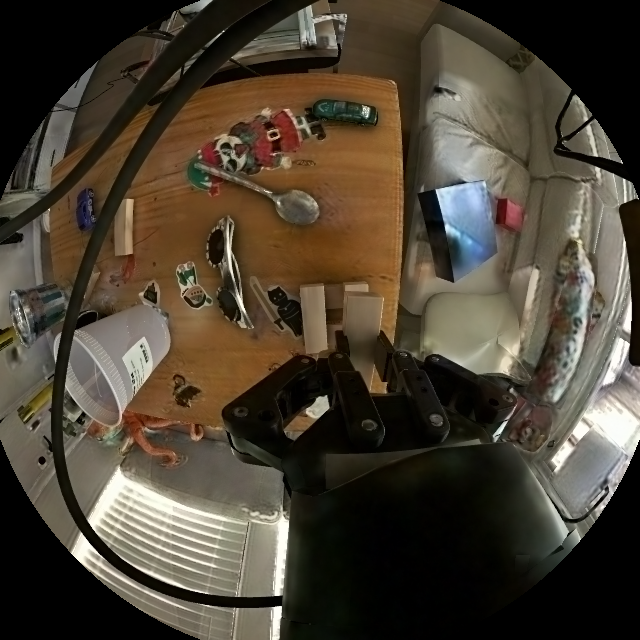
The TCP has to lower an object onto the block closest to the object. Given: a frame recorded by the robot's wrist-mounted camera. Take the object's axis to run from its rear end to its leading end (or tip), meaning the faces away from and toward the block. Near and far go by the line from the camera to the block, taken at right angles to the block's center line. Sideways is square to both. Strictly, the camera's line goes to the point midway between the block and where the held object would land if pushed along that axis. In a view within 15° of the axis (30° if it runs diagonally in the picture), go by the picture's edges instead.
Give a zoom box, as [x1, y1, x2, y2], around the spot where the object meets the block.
[220, 210, 430, 420]
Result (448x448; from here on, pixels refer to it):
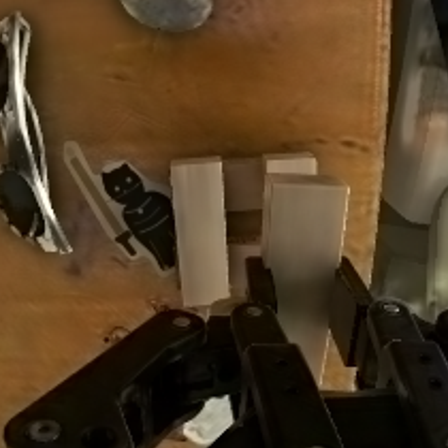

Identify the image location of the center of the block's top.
(292, 232)

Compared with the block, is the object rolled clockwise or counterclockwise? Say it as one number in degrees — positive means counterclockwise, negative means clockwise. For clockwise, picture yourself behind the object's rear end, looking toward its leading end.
-5

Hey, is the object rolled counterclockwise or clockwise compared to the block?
clockwise

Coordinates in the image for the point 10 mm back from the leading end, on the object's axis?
(297, 290)

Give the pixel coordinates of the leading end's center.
(292, 277)

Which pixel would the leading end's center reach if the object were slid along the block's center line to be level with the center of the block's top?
(266, 212)

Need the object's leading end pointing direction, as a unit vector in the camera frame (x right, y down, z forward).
[-0.01, -0.36, 0.93]

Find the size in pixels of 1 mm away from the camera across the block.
1.9

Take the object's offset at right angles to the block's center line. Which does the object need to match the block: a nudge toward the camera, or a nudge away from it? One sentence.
It needs a nudge away from the camera.

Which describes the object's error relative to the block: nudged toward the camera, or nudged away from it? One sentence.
It's nudged toward the camera.

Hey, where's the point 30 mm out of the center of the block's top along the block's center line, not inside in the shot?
(303, 256)

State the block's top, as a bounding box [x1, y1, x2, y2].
[265, 157, 316, 301]

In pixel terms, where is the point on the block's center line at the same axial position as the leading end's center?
(326, 303)
